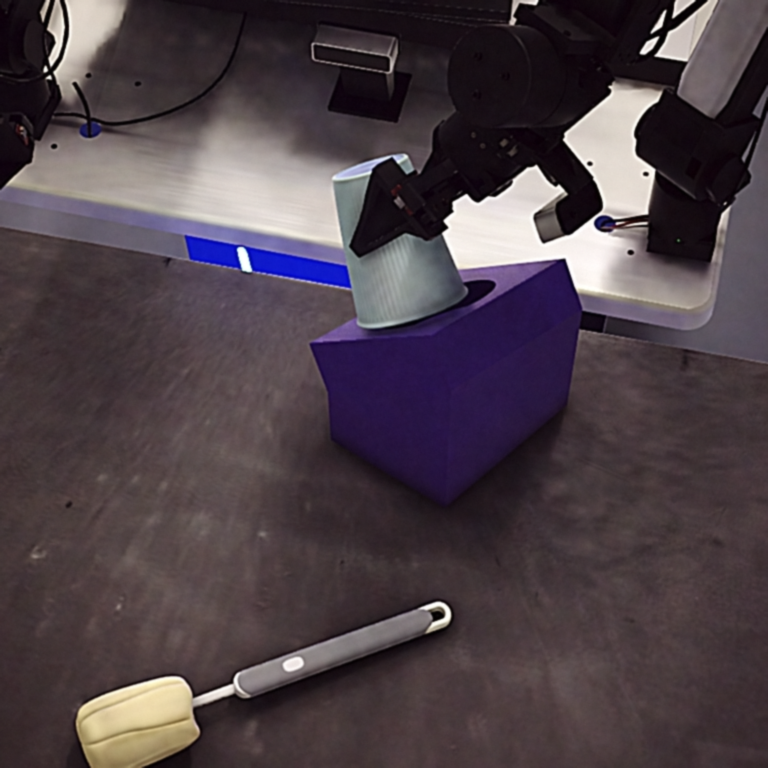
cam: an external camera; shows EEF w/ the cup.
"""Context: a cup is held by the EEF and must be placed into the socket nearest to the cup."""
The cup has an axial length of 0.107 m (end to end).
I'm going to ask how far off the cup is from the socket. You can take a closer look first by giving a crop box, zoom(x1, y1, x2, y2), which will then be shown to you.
zoom(270, 130, 560, 420)
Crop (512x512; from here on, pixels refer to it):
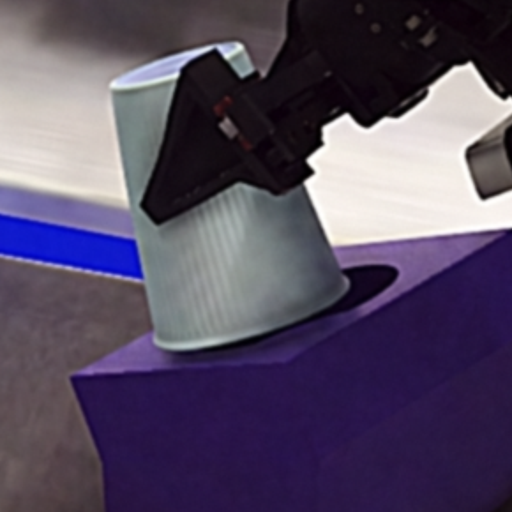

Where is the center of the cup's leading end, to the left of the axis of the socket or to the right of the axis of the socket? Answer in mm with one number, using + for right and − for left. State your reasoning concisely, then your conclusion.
Leading end at (253, 314), socket at (295, 306)
Gap along the axis ≈ 3.7 mm
Pushed straight in, it lands at (256, 322)
Its miss has a component of 42.0 px left
Scale that way ≈ 2.45 px/mm
Offset = 42.0 / 2.45 = 17.1 mm
Answer: -17.1

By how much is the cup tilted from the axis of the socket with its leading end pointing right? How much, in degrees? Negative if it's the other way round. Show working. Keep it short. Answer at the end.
Leading end at (253, 314)
50 mm back along its center line: (217, 198)
If it were straight, that would be at (211, 200)
The difference has a component of 6.2 px right
At about 2.48 px/mm, that's 6.2 / 2.48 = 2.5 mm
Its rear end leans asin(2.5 / 50) = 3° that way, so its leading end points left
Answer: -3
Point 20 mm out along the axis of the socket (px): (278, 261)
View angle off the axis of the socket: 78°
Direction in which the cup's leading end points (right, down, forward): [0.29, 0.92, 0.27]
